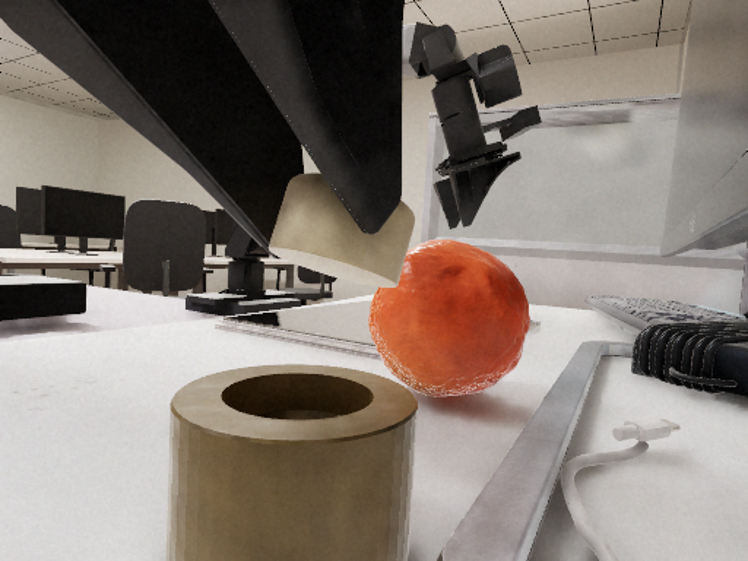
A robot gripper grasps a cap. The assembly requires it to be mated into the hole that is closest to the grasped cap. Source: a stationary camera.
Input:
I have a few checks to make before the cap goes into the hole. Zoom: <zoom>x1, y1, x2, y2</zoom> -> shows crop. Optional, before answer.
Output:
<zoom>170, 140, 530, 500</zoom>
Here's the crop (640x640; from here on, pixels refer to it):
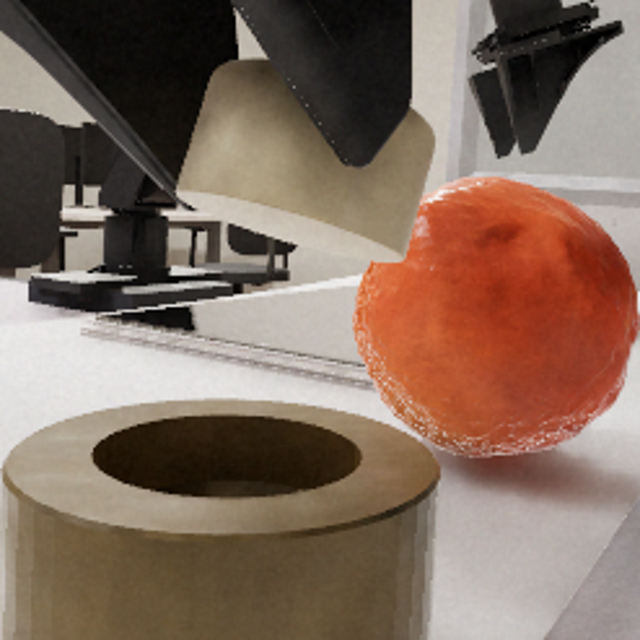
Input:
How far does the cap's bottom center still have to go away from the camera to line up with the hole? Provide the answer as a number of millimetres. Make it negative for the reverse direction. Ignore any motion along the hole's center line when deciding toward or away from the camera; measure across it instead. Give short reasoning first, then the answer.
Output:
Bottom at (290, 229), hole at (230, 449)
Gap along the axis ≈ 29.5 mm
Pushed straight in, it lands at (278, 458)
Its miss has a component of 7.8 px towards the camera
Scale that way ≈ 2.41 px/mm
Offset = 7.8 / 2.41 = 3.2 mm
Answer: 3.2
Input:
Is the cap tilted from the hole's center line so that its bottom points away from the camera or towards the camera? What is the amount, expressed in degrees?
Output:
towards, 9 deg
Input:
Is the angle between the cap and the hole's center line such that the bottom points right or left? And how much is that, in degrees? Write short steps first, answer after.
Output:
Bottom at (290, 229)
10 mm back along its center line: (312, 155)
If it were straight, that would be at (294, 150)
The difference has a component of 18.4 px right
At about 7.88 px/mm, that's 18.4 / 7.88 = 2.3 mm
Its upper end leans asin(2.3 / 10) = 13° that way, so its bottom points left
Answer: left, 13 deg
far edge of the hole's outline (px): (235, 414)
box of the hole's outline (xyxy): [91, 414, 361, 498]
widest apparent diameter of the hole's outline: 269 px
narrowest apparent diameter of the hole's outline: 83 px
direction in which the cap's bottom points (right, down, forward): [-0.27, 0.96, -0.12]
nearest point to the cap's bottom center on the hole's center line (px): (240, 226)
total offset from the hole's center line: 7.1 mm
